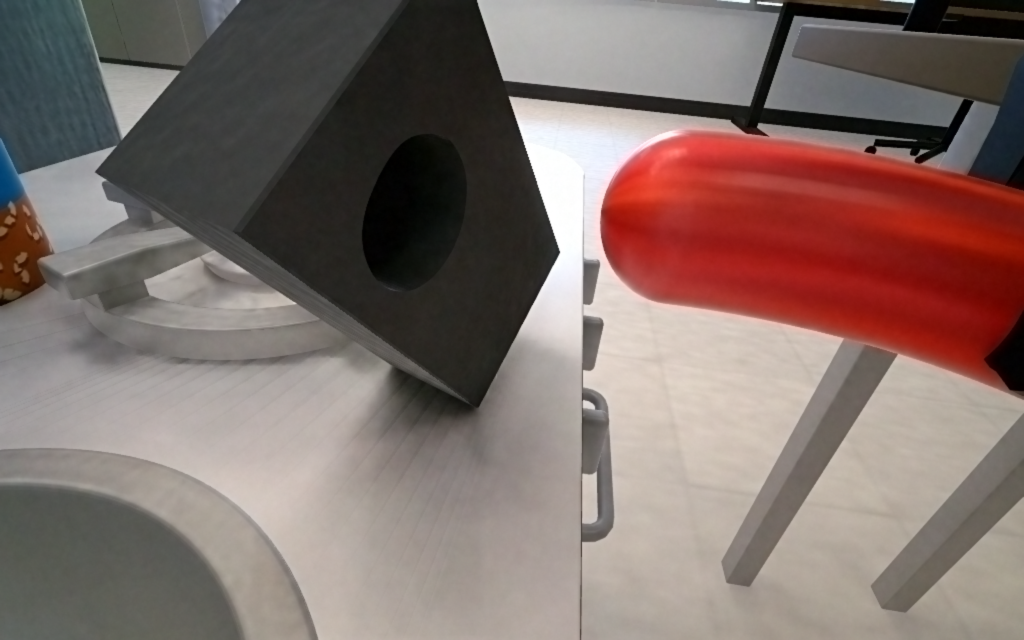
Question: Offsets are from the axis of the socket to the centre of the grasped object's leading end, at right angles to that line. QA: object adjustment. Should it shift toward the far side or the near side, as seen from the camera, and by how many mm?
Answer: Near side, 5 mm
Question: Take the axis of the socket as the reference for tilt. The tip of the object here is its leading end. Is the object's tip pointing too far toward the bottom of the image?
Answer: No
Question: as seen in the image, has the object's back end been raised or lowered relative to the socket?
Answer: it's been lowered.
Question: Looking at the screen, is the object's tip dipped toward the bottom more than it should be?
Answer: No
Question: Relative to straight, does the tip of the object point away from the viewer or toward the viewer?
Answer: toward
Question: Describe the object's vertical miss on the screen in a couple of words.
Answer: Too far up
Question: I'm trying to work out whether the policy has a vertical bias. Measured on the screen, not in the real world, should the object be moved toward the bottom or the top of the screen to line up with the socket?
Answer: Bottom
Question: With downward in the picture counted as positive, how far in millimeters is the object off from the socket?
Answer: -12 mm
